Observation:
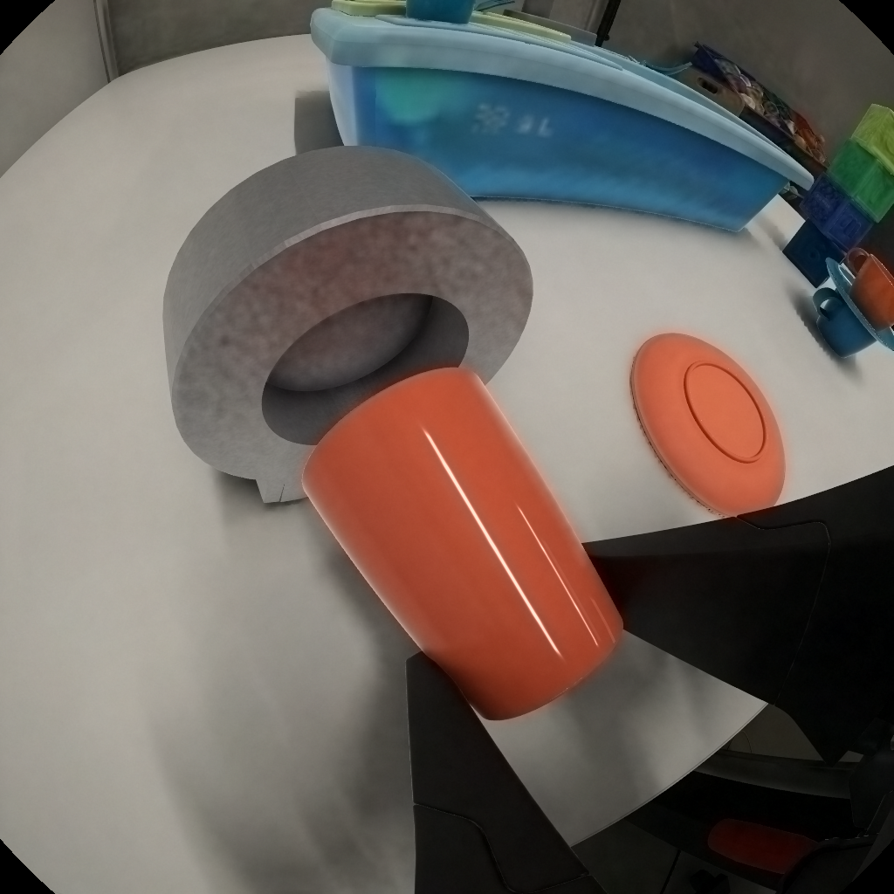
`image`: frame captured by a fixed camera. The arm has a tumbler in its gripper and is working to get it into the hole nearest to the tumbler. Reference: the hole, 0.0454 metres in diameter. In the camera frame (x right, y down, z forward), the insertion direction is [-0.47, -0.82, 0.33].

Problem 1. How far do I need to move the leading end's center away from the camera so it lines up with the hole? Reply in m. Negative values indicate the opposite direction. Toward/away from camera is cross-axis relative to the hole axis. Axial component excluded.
-0.004

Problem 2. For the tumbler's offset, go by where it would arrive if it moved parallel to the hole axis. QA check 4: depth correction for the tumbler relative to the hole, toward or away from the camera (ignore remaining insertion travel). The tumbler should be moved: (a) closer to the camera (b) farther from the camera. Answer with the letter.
a

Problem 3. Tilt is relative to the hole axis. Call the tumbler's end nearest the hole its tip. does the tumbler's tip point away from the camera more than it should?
no

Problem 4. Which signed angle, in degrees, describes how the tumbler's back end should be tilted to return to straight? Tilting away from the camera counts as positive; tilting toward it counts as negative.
-2°

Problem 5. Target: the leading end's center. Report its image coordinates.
[395, 439]

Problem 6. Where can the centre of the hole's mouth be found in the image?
[370, 380]

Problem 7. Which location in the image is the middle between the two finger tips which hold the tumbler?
[502, 611]

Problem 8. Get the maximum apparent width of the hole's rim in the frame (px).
224 px

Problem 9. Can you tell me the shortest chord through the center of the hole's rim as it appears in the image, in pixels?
125 px

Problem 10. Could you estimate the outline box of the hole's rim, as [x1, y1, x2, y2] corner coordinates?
[261, 293, 468, 445]

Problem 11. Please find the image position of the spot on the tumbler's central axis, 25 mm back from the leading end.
[466, 546]

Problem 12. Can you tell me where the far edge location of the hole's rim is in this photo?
[392, 424]

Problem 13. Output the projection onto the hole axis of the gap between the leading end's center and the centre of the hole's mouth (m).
0.013 m

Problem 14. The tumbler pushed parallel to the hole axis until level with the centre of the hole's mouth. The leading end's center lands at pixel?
[370, 391]

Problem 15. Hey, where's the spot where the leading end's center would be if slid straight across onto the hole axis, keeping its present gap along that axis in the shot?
[396, 430]
